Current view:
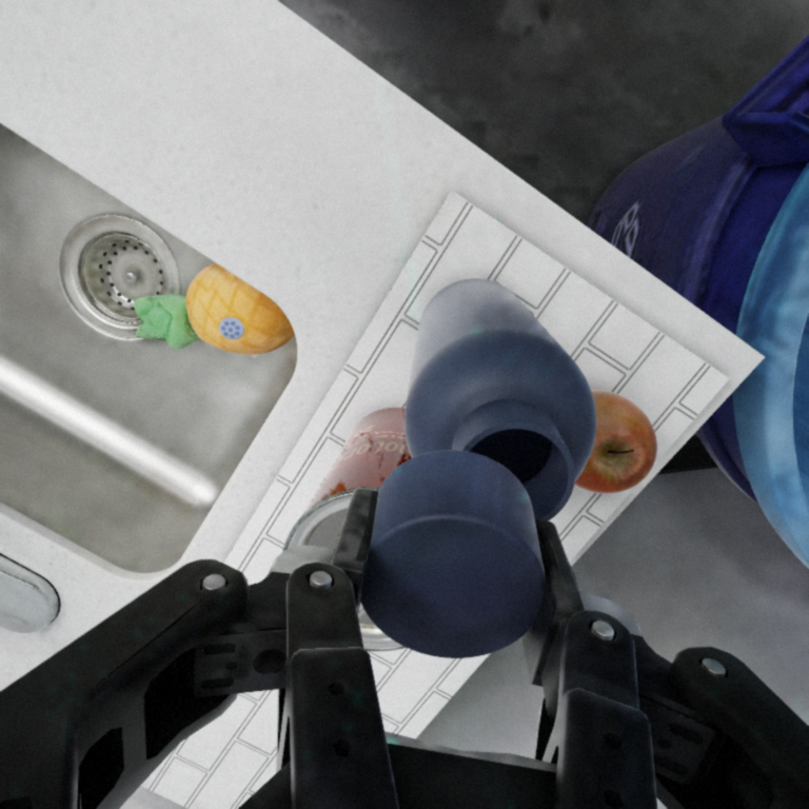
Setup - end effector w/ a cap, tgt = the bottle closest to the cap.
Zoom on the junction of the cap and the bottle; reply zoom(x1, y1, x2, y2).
zoom(230, 300, 600, 670)
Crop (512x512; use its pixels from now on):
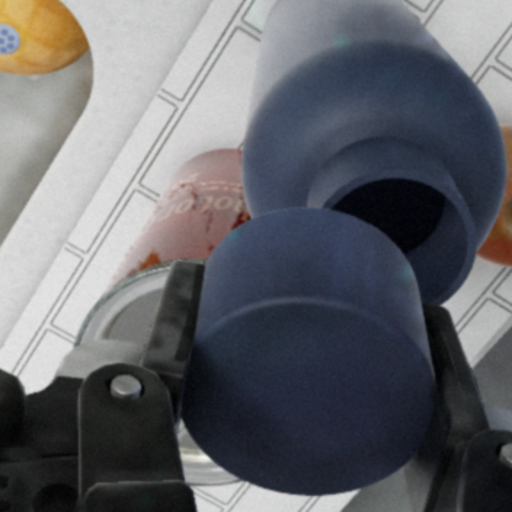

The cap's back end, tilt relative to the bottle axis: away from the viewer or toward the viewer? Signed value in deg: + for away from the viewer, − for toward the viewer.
6

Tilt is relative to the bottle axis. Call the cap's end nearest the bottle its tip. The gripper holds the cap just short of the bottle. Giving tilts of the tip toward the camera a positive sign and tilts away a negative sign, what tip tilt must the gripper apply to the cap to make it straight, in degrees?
-6°

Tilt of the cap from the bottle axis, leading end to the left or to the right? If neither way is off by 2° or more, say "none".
Right

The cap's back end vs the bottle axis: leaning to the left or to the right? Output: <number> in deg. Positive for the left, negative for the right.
3

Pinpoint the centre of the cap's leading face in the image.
(307, 300)

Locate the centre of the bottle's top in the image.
(392, 247)

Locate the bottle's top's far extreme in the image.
(402, 319)

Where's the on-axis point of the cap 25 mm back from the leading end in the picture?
(304, 392)

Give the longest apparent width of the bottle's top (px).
168 px

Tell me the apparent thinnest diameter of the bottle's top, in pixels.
149 px

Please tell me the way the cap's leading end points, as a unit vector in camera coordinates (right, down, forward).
[0.09, -0.43, 0.90]

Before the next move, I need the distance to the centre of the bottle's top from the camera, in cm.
17.7 cm

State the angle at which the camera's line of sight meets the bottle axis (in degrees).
27°

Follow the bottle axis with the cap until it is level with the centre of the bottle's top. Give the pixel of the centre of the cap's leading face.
(305, 247)

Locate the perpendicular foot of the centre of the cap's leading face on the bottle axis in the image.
(407, 300)
